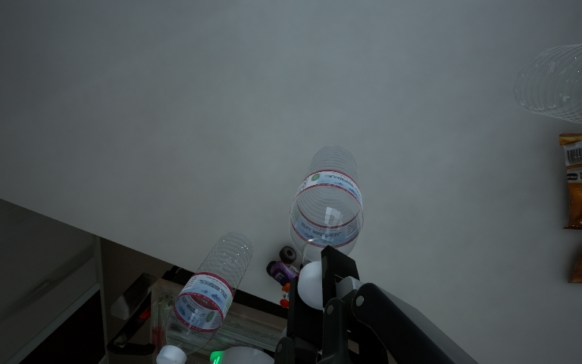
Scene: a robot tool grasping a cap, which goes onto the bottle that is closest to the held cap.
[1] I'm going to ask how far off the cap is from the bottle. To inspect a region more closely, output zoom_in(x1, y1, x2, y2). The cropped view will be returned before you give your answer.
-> zoom_in(280, 220, 380, 320)
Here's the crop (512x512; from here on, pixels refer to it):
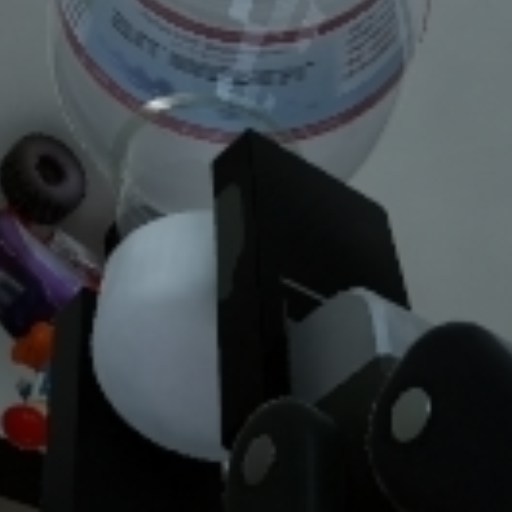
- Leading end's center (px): (218,303)
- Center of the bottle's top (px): (200,228)
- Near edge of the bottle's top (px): (208,160)
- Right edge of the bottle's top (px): (287,243)
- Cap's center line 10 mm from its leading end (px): (211,367)
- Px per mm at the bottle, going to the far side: 5.9
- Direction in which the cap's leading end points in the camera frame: [0.20, -0.39, 0.90]
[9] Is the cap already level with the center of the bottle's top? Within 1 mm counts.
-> No
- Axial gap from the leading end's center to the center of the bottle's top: 15.2 mm
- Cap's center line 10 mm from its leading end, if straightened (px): (211,368)
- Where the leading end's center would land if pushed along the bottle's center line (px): (228,215)
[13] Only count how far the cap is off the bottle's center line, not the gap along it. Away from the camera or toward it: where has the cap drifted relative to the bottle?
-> Toward it
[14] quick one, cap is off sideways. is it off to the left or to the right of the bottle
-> to the right
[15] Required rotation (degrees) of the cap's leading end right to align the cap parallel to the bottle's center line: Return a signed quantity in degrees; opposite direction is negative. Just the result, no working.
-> -0.6
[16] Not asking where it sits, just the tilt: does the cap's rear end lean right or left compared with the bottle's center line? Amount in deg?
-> Left, 0.6°
